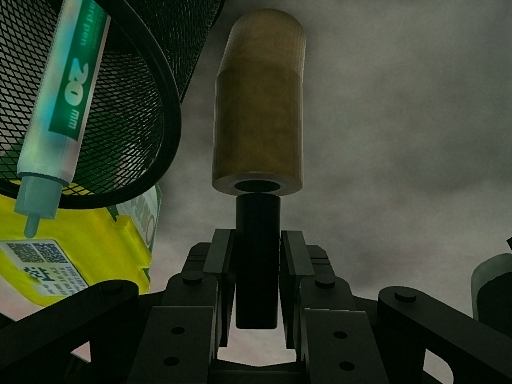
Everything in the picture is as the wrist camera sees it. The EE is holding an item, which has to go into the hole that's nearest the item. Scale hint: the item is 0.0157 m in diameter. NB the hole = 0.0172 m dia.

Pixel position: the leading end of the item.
(258, 198)

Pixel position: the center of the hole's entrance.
(257, 186)

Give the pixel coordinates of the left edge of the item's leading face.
(235, 198)

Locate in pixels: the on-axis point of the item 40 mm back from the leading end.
(256, 317)

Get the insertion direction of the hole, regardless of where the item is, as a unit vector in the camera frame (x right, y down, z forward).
[0.01, -0.97, 0.26]

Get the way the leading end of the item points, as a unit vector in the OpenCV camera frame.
[0.02, -0.97, 0.26]

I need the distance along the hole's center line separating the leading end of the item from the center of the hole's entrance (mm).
7 mm

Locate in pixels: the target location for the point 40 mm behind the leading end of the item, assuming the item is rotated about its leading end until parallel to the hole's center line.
(256, 317)

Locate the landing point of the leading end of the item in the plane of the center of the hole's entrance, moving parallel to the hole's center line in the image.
(258, 179)

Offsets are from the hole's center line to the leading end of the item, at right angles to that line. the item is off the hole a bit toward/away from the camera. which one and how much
toward, 10 mm

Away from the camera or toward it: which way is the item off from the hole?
toward

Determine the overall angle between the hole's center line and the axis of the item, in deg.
0 degrees
